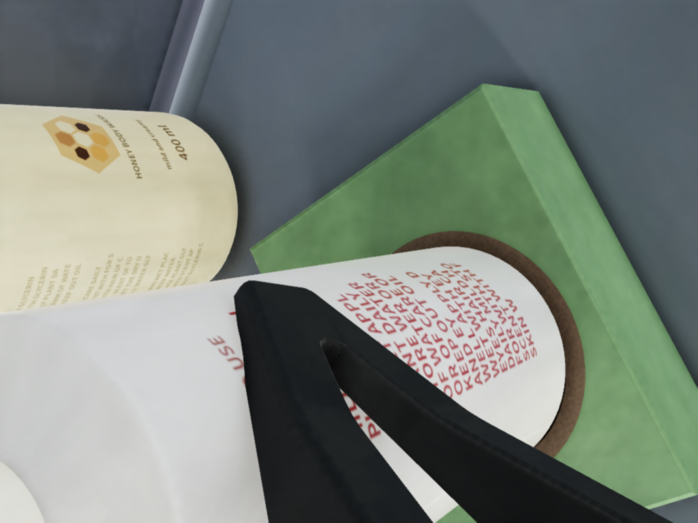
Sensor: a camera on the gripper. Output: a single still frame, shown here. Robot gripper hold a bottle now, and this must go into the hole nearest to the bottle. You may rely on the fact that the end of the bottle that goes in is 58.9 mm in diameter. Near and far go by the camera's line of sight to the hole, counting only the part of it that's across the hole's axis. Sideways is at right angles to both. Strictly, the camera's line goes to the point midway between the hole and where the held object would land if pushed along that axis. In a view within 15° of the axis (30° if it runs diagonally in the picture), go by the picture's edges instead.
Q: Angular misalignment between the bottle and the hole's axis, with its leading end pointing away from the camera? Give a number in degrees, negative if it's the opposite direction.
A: +3.3
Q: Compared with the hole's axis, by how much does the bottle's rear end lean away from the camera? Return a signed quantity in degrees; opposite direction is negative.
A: -3.3
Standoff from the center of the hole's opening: 5.7 mm
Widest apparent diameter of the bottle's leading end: 225 px
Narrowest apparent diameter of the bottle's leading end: 197 px
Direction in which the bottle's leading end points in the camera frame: [0.54, -0.08, 0.84]
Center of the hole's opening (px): (458, 359)
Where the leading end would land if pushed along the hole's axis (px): (467, 353)
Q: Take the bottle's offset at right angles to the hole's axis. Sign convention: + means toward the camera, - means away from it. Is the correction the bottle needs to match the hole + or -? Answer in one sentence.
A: The correction is -.
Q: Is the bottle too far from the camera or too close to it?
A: Too close to the camera, by 3.4 mm.
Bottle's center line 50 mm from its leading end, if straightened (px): (347, 404)
